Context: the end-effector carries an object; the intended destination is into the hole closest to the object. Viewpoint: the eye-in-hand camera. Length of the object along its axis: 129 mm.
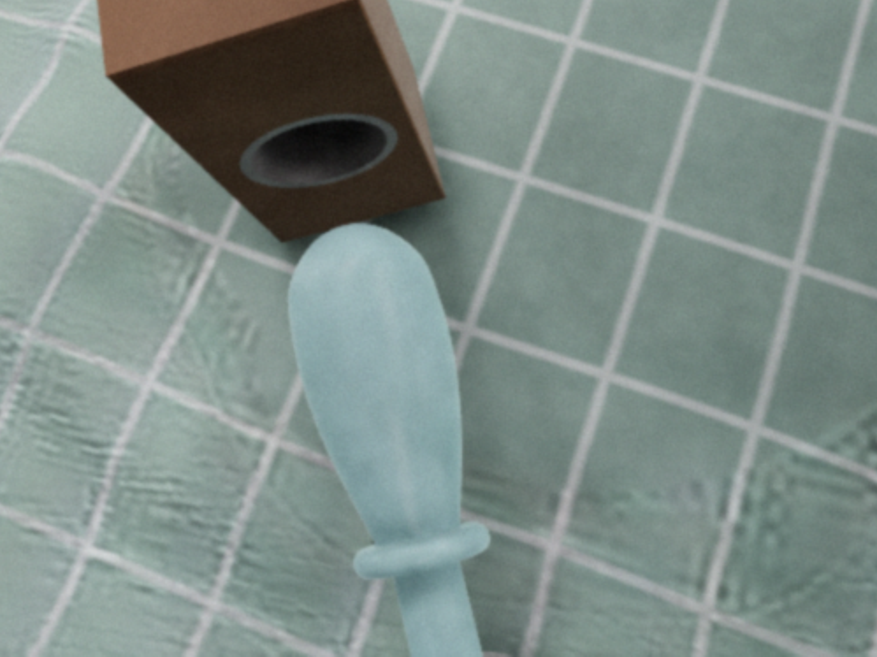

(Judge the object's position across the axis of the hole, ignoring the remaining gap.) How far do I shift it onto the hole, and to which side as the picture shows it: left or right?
2.3 mm to the left
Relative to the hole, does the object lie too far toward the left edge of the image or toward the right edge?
It lies too far toward the right edge.
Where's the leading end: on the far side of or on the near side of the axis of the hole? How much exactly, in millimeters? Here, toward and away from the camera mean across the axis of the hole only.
16.8 mm to the near side
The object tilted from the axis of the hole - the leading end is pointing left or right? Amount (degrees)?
2° left
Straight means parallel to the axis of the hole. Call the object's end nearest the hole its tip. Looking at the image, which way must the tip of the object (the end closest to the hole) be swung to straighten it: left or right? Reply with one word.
right
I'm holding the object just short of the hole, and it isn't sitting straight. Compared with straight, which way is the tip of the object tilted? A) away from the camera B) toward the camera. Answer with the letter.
B
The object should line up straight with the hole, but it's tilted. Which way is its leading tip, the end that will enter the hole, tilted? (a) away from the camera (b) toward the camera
b
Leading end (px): (344, 227)
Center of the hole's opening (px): (319, 153)
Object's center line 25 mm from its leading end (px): (371, 342)
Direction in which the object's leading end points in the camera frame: [-0.22, -0.94, 0.25]
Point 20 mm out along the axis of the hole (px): (334, 230)
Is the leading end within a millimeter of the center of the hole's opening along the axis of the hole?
No
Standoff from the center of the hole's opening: 26.3 mm
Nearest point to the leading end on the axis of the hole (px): (339, 255)
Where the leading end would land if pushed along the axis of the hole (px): (322, 118)
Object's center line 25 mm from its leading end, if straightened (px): (367, 340)
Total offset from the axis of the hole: 16.9 mm
